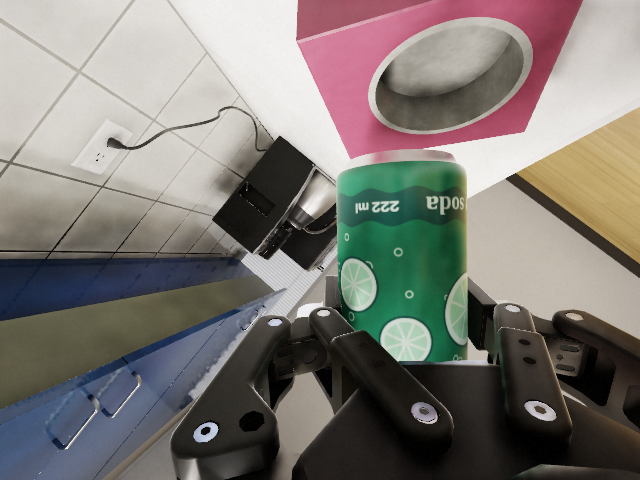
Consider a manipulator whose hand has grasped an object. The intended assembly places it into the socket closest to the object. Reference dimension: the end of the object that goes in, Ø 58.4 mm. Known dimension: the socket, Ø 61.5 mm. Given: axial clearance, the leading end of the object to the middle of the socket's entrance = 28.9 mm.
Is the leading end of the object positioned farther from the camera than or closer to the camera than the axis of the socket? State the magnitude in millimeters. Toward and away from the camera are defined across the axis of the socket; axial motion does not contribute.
7 mm farther

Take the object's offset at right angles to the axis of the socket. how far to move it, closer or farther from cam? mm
closer, 7 mm

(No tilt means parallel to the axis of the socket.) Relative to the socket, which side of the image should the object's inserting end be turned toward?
Left

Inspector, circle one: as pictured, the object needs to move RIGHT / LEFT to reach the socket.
Right

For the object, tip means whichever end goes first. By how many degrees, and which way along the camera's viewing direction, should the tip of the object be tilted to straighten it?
18° away from the camera

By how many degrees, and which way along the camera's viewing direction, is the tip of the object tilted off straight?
18° toward the camera
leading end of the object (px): (398, 161)
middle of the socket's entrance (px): (444, 88)
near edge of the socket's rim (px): (444, 29)
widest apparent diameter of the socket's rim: 155 px
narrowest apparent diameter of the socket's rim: 94 px
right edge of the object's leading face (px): (454, 156)
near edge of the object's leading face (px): (390, 149)
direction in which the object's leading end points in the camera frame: [-0.02, -1.00, -0.03]
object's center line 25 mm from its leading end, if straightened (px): (401, 210)
